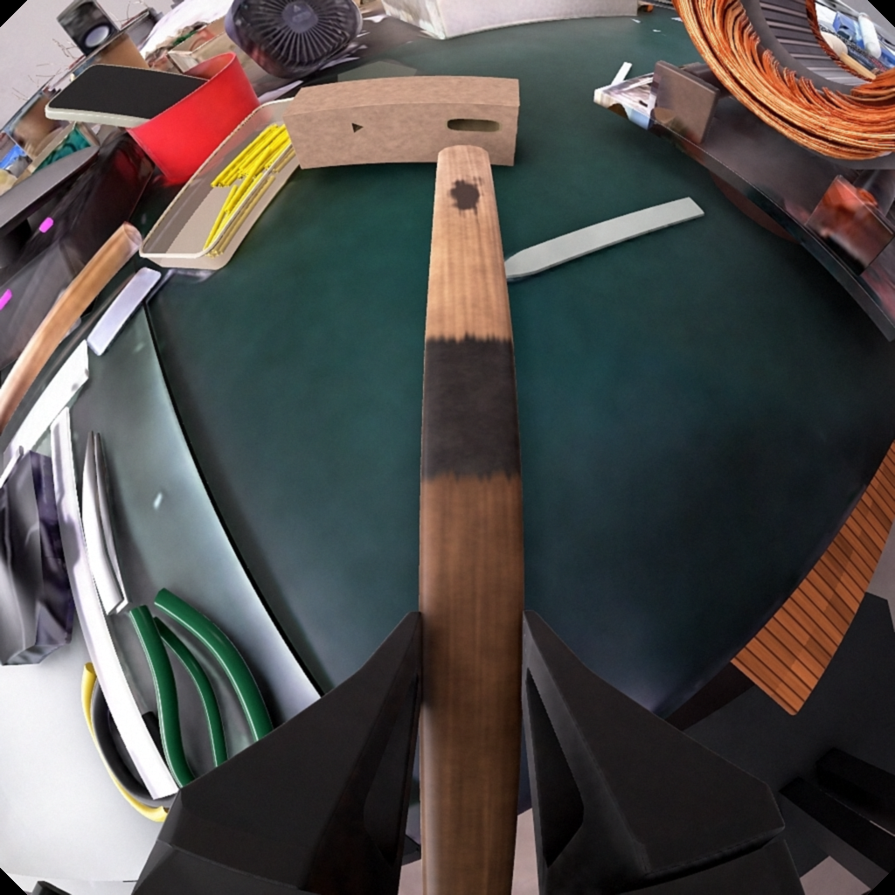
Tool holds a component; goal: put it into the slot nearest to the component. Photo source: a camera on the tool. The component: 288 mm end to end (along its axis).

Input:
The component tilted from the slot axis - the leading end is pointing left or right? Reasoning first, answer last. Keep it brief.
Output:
Leading end at (463, 146)
50 mm back along its center line: (465, 215)
If it were straight, that would be at (453, 217)
The difference has a component of 12.0 px right
At about 2.66 px/mm, that's 12.0 / 2.66 = 4.5 mm
Its back end leans asin(4.5 / 50) = 5° that way, so its leading end points left
So: left
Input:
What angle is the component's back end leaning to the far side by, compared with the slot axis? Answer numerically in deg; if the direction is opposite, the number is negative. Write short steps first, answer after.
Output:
If it were straight, the component would be seen about 34° from end-on
It's seen about 33° from end-on
Its back end leans 34 - 33 = 1° to the near side, so its leading end points to the far side
So: -1
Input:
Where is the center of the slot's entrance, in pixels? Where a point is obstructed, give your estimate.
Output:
(473, 125)
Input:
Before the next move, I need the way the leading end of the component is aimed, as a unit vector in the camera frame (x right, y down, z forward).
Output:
[0.00, -0.96, 0.28]
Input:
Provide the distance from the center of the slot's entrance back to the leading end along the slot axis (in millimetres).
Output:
20.8
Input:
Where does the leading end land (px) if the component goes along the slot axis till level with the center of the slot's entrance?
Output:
(466, 124)
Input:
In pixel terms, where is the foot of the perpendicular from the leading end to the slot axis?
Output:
(470, 147)
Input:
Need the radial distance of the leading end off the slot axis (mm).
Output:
3.4
